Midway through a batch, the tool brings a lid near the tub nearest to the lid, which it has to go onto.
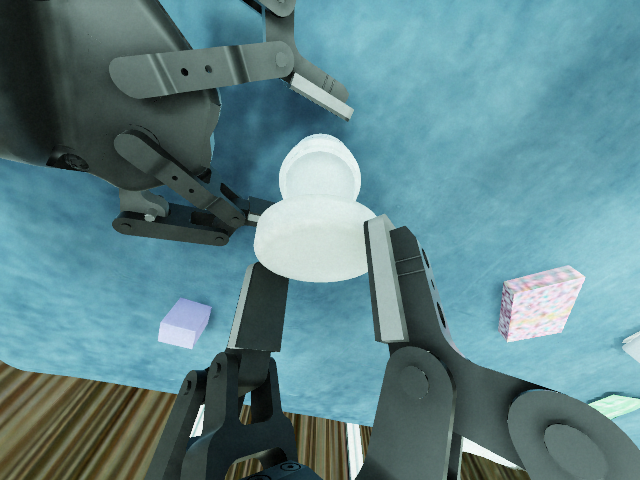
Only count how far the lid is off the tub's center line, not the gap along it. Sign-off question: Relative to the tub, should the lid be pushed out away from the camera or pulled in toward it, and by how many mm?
In toward the camera, 11 mm
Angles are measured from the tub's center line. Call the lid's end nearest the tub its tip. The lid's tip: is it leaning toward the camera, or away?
toward
